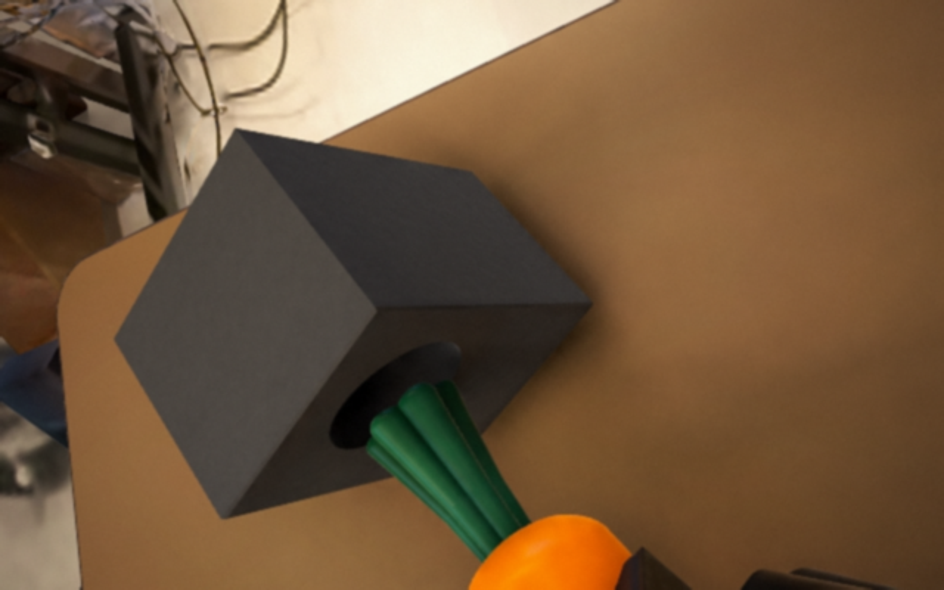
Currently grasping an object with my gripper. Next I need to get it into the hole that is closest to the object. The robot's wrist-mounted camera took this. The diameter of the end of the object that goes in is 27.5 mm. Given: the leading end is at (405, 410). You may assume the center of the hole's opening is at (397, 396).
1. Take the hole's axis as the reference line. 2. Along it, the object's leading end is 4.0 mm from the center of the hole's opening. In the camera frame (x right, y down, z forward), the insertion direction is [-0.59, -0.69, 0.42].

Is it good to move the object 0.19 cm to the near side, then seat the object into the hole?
No. That move goes the wrong way. Move the object 0.19 cm to the far side. Then guide it straight in.
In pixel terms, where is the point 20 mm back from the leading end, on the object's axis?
(469, 493)
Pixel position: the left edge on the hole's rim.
(333, 445)
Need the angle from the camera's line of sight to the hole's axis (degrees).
67
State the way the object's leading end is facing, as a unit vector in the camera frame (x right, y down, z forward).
[-0.60, -0.68, 0.43]
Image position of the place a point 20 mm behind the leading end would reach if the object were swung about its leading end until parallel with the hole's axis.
(468, 494)
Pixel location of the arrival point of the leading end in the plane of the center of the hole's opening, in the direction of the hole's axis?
(393, 394)
